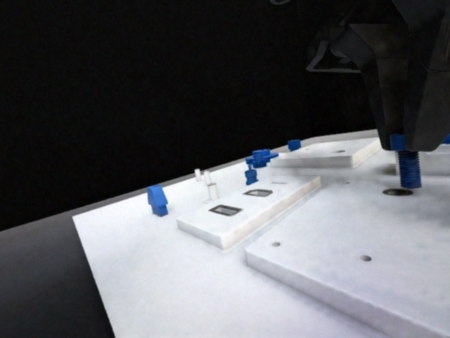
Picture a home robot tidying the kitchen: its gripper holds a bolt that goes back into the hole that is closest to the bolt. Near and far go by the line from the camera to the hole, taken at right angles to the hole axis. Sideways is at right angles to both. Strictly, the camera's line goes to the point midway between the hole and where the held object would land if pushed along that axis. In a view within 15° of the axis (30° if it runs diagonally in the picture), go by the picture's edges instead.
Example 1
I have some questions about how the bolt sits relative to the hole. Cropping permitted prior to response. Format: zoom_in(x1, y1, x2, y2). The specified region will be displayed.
zoom_in(350, 130, 450, 230)
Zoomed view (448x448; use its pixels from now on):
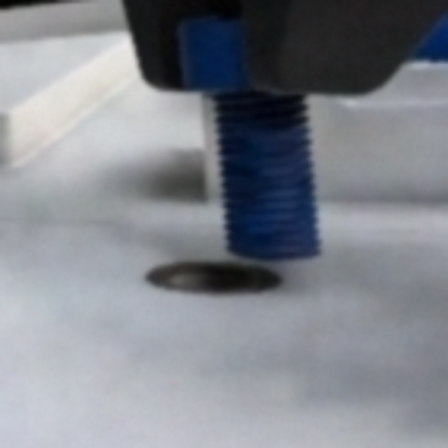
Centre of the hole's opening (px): [211, 277]
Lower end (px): [272, 252]
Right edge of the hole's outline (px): [260, 279]
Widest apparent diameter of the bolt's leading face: 96 px
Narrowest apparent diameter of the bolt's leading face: 18 px
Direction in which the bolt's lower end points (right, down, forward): [0.18, 0.98, 0.10]
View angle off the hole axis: 71°
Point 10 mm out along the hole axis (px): [208, 199]

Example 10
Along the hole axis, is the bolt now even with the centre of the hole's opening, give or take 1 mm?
No
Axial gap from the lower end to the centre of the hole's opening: 3.9 mm
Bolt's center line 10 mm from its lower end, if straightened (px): [269, 170]
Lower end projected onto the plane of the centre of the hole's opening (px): [273, 283]

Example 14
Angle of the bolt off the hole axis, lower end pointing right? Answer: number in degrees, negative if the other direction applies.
+2

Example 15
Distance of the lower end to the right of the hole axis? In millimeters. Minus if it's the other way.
+5.5

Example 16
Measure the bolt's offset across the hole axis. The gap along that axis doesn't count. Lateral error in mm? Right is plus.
5.5 mm

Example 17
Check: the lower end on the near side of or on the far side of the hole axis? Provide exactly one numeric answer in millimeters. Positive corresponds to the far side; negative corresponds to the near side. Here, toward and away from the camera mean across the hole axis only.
-1.4
